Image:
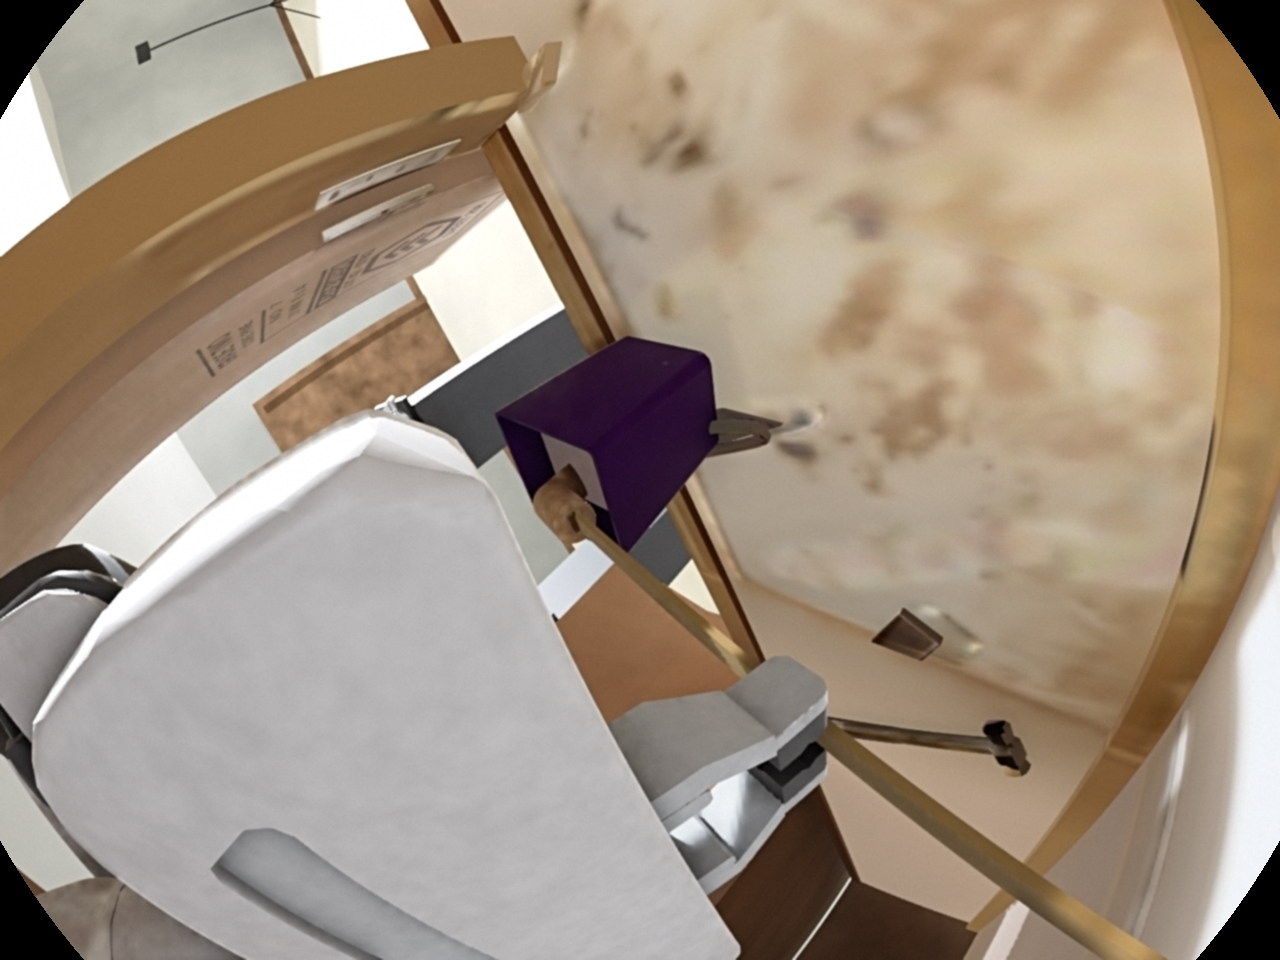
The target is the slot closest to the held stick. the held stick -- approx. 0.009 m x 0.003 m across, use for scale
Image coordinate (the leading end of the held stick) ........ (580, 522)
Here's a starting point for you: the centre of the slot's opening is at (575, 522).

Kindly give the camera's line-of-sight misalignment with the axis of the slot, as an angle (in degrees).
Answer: 28.5°
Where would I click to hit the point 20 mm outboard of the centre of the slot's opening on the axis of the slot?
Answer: (590, 536)
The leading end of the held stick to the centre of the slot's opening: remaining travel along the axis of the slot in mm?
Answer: 12.0 mm
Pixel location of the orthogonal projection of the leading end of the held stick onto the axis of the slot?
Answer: (584, 530)
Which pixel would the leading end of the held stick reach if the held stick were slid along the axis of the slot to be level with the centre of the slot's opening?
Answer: (571, 514)
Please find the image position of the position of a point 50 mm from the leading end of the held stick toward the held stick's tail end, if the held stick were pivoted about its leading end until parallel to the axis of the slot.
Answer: (628, 563)
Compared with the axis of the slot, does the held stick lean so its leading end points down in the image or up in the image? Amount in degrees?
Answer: Up, 0.9°
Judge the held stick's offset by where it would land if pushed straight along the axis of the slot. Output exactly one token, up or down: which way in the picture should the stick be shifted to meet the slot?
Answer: down
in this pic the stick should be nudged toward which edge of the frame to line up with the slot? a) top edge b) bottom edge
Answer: b
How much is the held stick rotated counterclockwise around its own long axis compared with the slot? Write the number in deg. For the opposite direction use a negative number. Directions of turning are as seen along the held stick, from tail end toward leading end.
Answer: -7.8
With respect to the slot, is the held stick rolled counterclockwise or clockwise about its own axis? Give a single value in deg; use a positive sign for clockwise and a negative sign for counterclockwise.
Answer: +7.8
